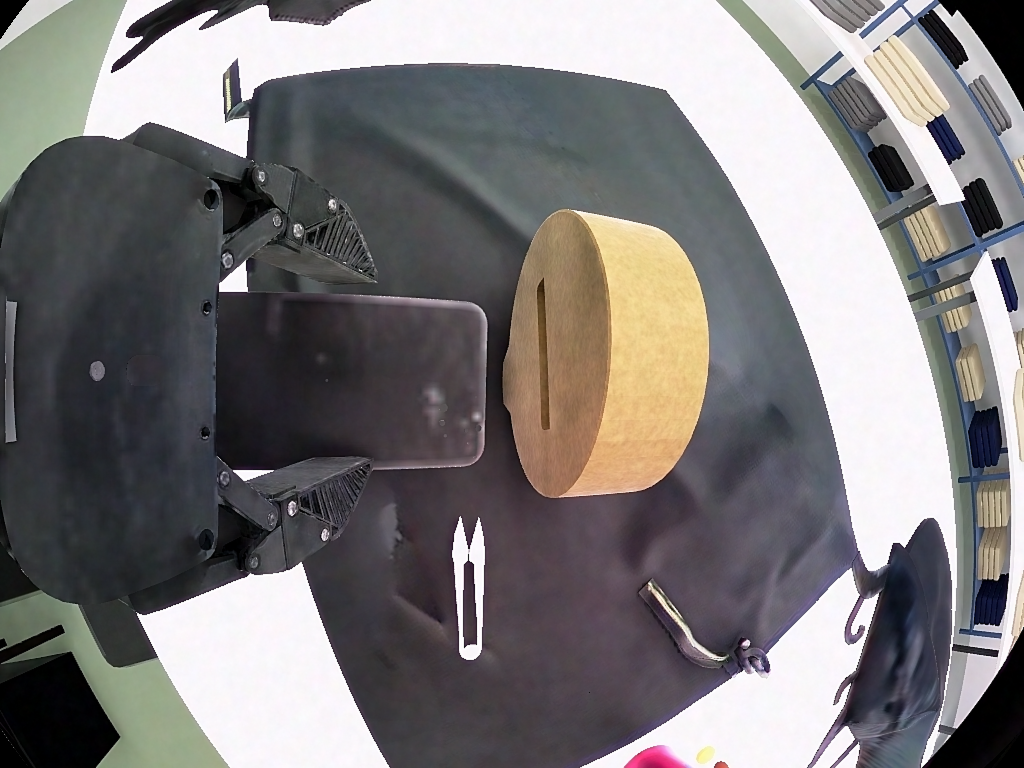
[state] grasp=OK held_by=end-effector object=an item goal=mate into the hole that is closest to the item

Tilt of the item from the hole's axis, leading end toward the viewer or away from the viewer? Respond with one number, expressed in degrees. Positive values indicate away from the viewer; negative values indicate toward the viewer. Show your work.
If it were straight, the item would be seen about 79° from end-on
It's seen about 71° from end-on
Its rear end leans 79 - 71 = 8° toward the viewer, so its leading end points away from the viewer
So: 8
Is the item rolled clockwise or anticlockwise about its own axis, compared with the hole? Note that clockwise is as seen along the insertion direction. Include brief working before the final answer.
Across its leading end, its midline runs from (482, 453) to (485, 315)
Matched to the hole, that would run from (486, 454) to (480, 318)
So it's rolled about 12° clockwise
So: Clockwise
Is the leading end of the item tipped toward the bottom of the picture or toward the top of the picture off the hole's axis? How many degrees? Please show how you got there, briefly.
Leading end at (483, 384)
50 mm back along its center line: (380, 383)
If it were straight, that would be at (380, 381)
The difference has a component of 0.8 px toward the bottom of the picture
At about 2.15 px/mm, that's 0.8 / 2.15 = 0.4 mm
Its rear end leans asin(0.4 / 50) = 0° that way
So: 0°
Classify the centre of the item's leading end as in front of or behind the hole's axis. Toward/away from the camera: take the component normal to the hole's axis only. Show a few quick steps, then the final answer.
Leading end at (483, 384), hole at (543, 352)
Gap along the axis ≈ 35.2 mm
Pushed straight in, it lands at (551, 386)
Its miss has a component of 9.9 px toward the viewer
Scale that way ≈ 0.63 px/mm
Offset = 9.9 / 0.63 = 15.7 mm
So: In front
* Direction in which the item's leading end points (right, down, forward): [0.92, 0.01, 0.39]
